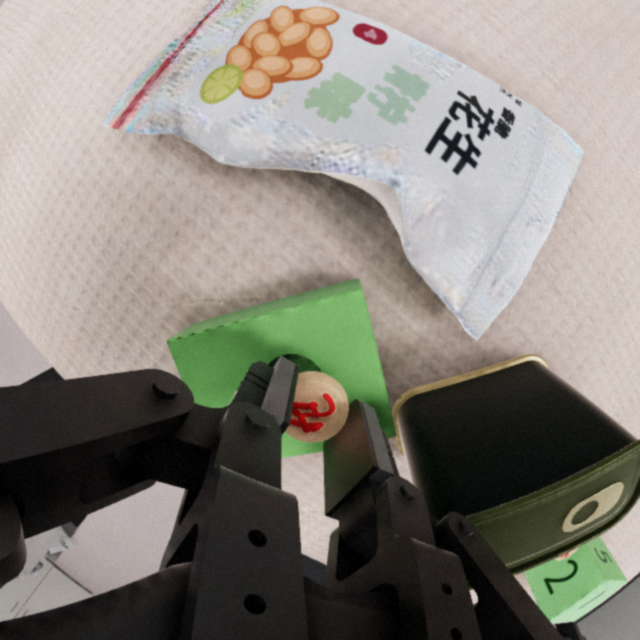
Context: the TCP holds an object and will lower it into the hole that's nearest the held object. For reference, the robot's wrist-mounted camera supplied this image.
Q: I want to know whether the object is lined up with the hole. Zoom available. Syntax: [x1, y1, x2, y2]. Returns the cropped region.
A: [230, 290, 400, 460]
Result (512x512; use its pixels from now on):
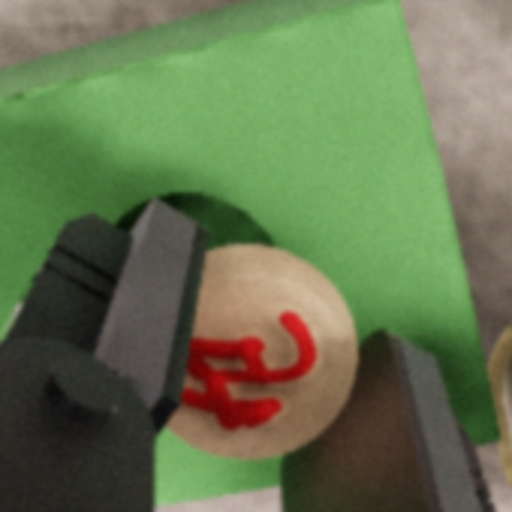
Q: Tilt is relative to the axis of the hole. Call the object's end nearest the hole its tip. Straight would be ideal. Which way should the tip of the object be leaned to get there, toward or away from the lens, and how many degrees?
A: Toward the lens, 4.2°
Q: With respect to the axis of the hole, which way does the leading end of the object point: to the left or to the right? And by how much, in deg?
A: Left, 5.2°
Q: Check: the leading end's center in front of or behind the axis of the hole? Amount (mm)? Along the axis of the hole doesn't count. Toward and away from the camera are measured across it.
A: In front, 4.3 mm
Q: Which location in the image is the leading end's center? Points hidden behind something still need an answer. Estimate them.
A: [246, 333]
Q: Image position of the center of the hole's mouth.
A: [191, 281]
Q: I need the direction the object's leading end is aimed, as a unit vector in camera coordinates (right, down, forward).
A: [-0.03, -0.20, 0.98]
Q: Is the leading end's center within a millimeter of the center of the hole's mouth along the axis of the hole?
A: No
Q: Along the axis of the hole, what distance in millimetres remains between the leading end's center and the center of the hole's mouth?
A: 18.0 mm
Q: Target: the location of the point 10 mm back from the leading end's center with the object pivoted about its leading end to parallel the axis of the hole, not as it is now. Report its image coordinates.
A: [237, 377]
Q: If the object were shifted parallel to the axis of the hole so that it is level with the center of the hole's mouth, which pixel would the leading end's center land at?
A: [258, 270]
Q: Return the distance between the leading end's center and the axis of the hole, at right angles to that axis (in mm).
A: 9.4 mm
